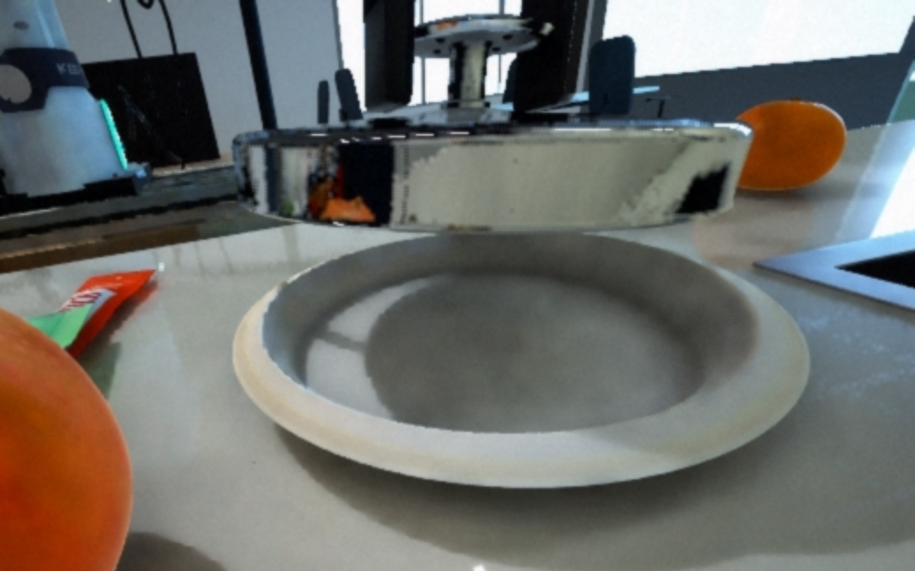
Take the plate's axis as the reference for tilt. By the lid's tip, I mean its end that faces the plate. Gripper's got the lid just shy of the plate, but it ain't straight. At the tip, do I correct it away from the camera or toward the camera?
Away

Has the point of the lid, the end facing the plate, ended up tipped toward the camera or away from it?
Toward the camera

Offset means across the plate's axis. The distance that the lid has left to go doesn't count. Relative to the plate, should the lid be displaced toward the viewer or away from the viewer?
Toward the viewer

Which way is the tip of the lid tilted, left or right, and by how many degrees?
Left, 4 degrees

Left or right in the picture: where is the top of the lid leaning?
Right

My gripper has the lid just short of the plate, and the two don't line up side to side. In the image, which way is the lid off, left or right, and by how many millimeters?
Left, 7 mm
